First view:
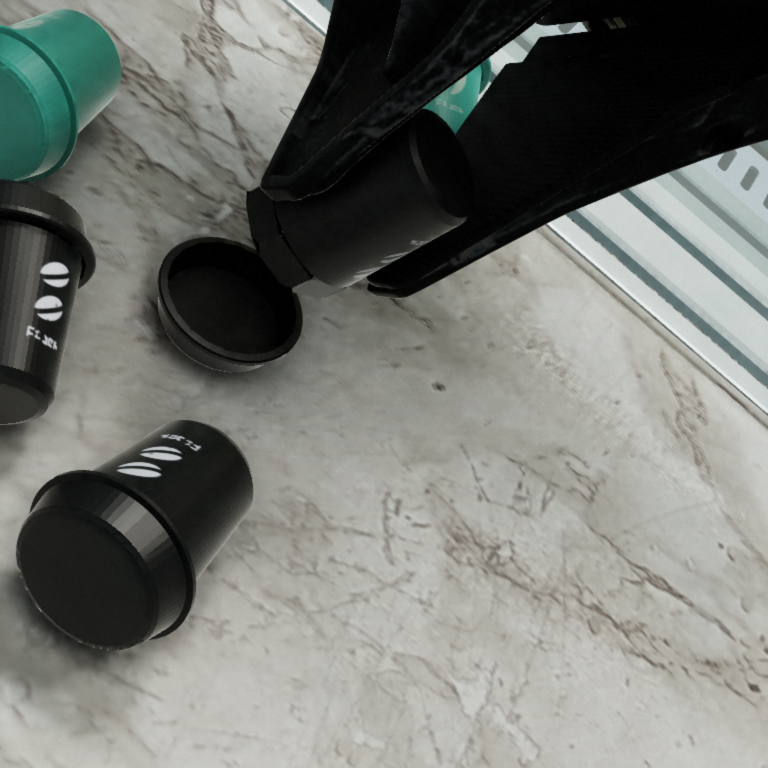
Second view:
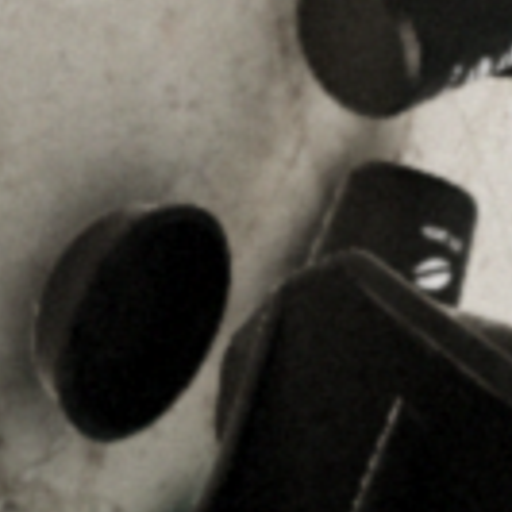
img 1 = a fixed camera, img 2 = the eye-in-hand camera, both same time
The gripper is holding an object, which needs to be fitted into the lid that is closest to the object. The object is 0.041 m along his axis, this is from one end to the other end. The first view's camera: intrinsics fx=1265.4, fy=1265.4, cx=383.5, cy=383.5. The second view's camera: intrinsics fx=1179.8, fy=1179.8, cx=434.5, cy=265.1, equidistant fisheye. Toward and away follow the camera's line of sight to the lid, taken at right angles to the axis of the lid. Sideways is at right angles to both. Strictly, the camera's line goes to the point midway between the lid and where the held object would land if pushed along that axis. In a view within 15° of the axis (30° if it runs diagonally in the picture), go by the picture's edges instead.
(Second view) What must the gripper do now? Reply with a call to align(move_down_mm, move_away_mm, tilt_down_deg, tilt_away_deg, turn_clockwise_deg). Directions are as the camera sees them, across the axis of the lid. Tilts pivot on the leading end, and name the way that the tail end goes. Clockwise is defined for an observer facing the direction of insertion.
align(1.7, 2.9, 7, 25, 0)
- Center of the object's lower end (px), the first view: (292, 233)
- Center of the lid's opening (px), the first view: (233, 296)
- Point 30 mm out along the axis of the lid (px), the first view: (285, 216)
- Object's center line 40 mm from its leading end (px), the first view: (441, 164)
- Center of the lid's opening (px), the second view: (153, 328)
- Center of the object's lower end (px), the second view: (308, 393)
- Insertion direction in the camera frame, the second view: [-0.85, -0.37, 0.37]
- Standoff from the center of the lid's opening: 27 mm
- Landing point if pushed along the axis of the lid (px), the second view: (149, 311)
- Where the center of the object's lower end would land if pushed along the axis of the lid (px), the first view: (244, 305)
